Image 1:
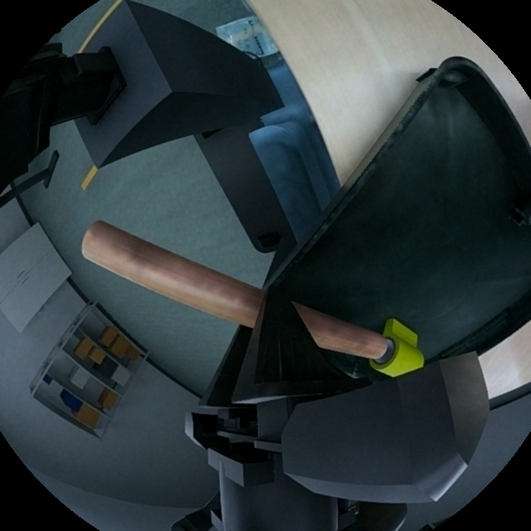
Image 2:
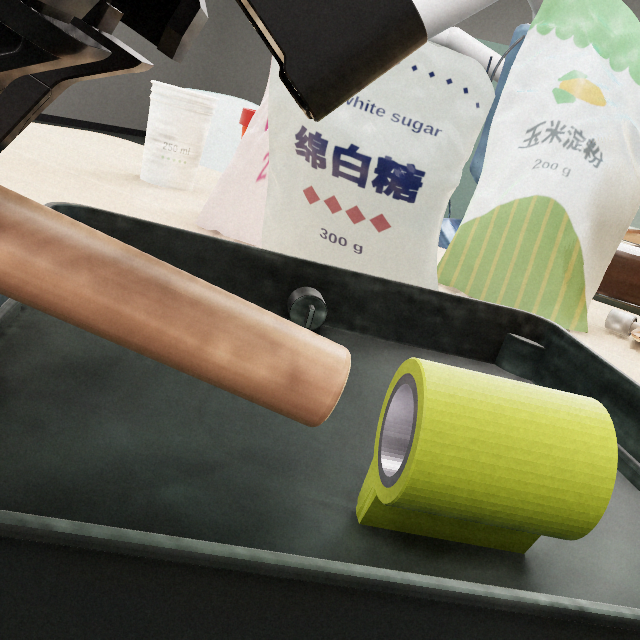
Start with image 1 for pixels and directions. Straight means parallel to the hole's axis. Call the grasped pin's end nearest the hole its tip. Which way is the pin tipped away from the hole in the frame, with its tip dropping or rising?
rising
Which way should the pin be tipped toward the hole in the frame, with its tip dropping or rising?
dropping
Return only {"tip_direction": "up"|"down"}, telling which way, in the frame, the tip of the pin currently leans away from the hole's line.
{"tip_direction": "up"}
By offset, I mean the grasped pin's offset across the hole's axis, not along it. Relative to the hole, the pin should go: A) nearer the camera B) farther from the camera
B
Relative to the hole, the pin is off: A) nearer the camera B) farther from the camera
A
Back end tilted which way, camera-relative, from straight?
Toward the camera.
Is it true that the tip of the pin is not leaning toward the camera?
Yes
